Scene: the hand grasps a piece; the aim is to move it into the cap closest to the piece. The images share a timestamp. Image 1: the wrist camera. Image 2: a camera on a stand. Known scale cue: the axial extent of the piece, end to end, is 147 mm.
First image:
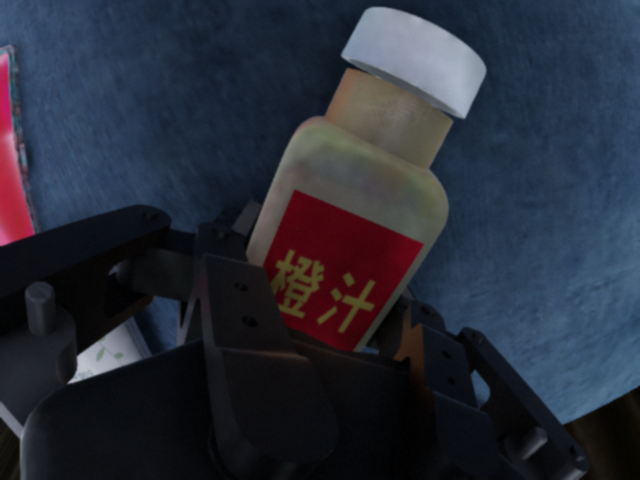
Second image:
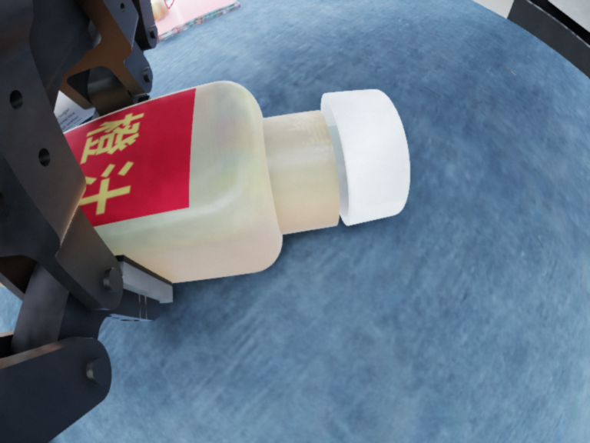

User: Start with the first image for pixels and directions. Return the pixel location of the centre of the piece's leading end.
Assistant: (400, 94)

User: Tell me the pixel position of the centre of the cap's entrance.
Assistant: (403, 85)

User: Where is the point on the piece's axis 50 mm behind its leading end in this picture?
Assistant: (330, 234)

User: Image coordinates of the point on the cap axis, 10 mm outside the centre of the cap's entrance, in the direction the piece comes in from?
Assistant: (388, 115)

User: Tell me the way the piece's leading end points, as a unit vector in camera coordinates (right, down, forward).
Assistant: [0.40, -0.82, -0.41]

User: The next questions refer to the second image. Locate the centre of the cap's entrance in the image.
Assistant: (334, 159)

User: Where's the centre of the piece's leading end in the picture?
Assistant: (326, 168)

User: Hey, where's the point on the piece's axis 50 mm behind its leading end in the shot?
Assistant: (168, 196)

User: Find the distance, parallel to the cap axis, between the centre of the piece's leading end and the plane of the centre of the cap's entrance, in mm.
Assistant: 2.7 mm

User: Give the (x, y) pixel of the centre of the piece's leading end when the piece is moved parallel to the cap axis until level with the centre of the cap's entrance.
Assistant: (334, 166)

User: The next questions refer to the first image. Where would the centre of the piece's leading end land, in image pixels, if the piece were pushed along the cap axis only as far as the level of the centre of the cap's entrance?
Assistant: (404, 86)

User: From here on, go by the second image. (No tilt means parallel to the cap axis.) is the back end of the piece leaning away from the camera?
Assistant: no

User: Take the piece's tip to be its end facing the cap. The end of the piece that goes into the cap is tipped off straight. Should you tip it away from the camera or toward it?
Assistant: toward

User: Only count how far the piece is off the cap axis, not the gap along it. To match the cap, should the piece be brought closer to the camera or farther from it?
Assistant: Closer

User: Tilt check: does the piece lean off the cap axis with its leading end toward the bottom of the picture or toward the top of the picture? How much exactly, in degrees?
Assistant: Down, 1°

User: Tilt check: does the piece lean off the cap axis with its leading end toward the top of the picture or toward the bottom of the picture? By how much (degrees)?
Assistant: Down, 1°

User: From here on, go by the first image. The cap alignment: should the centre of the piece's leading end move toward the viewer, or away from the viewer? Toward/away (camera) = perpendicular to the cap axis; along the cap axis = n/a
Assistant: Toward

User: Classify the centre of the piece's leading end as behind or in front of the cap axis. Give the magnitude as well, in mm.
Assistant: Behind, 2.6 mm
